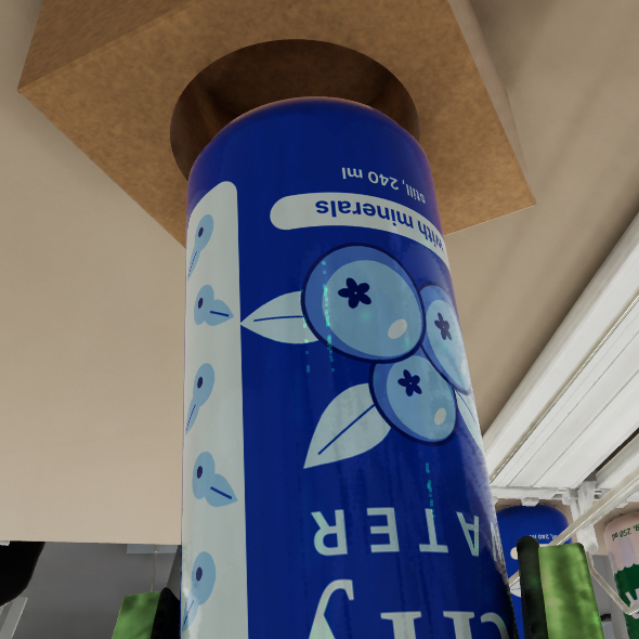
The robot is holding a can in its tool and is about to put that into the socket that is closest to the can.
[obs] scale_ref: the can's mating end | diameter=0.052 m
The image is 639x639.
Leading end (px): [308, 171]
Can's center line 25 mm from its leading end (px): [316, 268]
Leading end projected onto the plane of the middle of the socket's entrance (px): [307, 145]

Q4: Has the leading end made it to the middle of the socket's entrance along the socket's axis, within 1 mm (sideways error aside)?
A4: No
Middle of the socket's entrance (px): [295, 144]
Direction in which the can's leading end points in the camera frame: [-0.07, -0.86, 0.51]
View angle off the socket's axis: 43°

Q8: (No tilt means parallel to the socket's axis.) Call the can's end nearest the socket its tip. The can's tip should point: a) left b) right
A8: b

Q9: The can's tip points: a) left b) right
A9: a
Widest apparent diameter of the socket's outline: 249 px
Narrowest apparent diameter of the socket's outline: 186 px
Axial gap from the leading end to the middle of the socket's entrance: 8.4 mm

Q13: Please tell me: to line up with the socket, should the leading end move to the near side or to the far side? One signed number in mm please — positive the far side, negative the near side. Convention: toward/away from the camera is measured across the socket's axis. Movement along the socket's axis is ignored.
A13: -0.3

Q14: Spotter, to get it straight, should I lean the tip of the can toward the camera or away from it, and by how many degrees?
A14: Away from the camera, 5°
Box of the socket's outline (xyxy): [170, 39, 419, 225]
